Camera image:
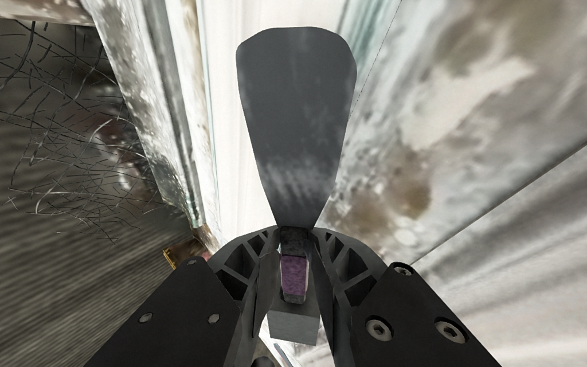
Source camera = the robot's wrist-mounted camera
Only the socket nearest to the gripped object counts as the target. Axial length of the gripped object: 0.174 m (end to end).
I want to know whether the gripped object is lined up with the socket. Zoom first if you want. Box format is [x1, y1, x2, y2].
[230, 230, 340, 340]
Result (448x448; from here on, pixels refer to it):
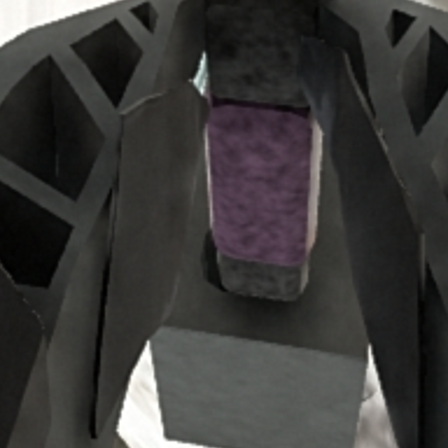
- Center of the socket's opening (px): (253, 254)
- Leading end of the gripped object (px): (263, 274)
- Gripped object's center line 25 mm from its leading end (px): (264, 204)
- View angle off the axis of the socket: 27 degrees
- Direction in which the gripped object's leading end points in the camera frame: [0.00, 0.85, 0.53]
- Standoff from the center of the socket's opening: 1.0 mm
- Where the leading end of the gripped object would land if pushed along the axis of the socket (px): (263, 276)
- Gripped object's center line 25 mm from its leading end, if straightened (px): (264, 204)
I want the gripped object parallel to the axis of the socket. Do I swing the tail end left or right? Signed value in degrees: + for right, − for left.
0
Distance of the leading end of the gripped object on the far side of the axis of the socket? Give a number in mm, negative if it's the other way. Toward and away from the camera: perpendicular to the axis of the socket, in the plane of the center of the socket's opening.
-4.4
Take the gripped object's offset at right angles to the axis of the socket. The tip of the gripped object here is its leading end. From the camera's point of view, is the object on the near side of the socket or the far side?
The near side.
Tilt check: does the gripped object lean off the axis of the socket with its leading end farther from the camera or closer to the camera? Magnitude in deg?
0 degrees
